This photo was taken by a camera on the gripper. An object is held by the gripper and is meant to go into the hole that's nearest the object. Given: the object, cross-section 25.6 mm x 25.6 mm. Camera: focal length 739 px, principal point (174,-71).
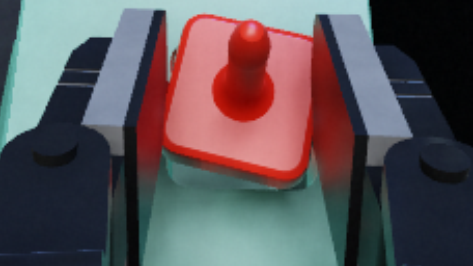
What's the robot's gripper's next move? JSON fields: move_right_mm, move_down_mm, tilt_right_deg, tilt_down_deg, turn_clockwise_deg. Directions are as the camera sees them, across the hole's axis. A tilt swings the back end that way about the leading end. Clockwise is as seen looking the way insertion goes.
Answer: {"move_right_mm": 0.6, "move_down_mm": -3.0, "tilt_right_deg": -1, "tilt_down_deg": 1, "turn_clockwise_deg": -12}
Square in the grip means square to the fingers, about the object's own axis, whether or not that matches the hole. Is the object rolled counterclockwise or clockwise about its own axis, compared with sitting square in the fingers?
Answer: Clockwise
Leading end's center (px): (241,103)
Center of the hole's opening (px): (241,111)
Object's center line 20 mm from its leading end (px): (246,68)
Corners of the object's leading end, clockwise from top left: (188,22), (324,52), (301,195), (153,158)
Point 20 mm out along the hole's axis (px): (244,84)
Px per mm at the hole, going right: 5.0
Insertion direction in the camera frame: [0.06, 0.46, 0.89]
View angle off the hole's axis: 14°
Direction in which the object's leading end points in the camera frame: [0.04, 0.48, 0.88]
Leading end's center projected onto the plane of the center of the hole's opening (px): (239,127)
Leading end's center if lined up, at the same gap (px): (243,86)
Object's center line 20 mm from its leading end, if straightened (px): (244,70)
